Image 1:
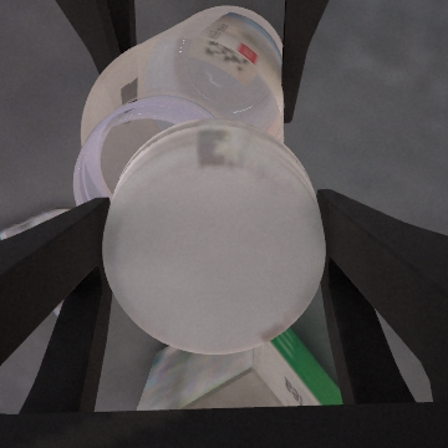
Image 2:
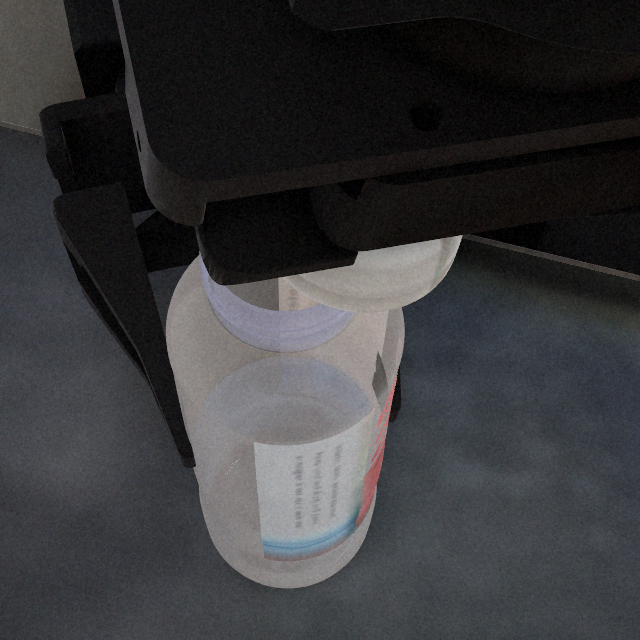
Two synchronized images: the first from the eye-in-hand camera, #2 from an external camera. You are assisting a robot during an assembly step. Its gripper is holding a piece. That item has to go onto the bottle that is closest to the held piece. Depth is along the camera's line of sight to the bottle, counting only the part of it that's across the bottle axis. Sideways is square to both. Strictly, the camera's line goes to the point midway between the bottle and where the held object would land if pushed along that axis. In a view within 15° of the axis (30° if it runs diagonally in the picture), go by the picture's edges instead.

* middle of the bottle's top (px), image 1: x=149, y=190
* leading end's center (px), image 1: x=214, y=214
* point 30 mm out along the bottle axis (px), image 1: x=112, y=251
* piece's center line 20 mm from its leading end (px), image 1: x=213, y=258
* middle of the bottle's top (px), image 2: x=284, y=242
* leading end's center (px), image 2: x=357, y=226
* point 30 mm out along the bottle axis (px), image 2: x=283, y=162
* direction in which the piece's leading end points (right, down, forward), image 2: [-0.12, 0.46, 0.88]
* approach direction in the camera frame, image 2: [-0.02, 0.44, 0.90]
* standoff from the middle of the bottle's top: 5.8 mm
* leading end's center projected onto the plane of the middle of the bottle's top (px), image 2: x=356, y=240
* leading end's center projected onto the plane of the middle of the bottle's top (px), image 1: x=217, y=204
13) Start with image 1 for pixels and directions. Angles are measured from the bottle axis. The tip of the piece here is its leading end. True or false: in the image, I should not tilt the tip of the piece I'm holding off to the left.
True
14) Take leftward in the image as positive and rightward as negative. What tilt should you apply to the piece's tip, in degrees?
-5°
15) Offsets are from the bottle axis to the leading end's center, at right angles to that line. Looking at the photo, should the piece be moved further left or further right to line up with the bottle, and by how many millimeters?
Further left, 14.7 mm
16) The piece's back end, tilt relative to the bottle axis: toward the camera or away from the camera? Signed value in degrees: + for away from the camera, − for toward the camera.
-3
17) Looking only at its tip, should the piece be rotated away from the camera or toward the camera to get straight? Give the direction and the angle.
Toward the camera, 3°
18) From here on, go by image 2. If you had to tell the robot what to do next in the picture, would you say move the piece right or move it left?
I'd say move it left.
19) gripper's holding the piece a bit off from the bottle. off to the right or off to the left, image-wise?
to the right
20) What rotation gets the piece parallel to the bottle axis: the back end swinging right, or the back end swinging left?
left
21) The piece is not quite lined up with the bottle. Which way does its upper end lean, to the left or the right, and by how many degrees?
To the right, 6°
